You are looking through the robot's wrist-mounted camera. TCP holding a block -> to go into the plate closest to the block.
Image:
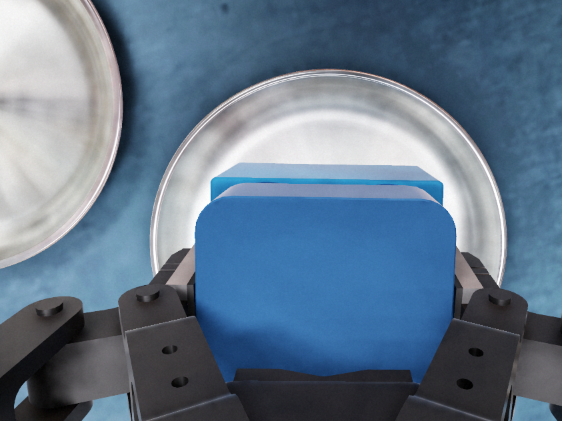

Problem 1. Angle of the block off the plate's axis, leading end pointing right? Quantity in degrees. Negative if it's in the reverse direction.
0

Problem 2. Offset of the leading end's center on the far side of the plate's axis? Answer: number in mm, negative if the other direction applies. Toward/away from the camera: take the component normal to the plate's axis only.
-5.8
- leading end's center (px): [326, 253]
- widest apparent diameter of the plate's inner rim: 340 px
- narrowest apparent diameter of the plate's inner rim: 328 px
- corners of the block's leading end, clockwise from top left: [235, 162], [420, 165], [413, 340], [236, 338]
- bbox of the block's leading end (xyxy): [235, 162, 420, 340]
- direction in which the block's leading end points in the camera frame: [-0.02, -0.12, 0.99]
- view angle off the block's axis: 17°
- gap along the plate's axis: 22.3 mm
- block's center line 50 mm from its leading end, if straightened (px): [323, 316]
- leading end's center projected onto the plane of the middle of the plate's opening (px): [327, 235]
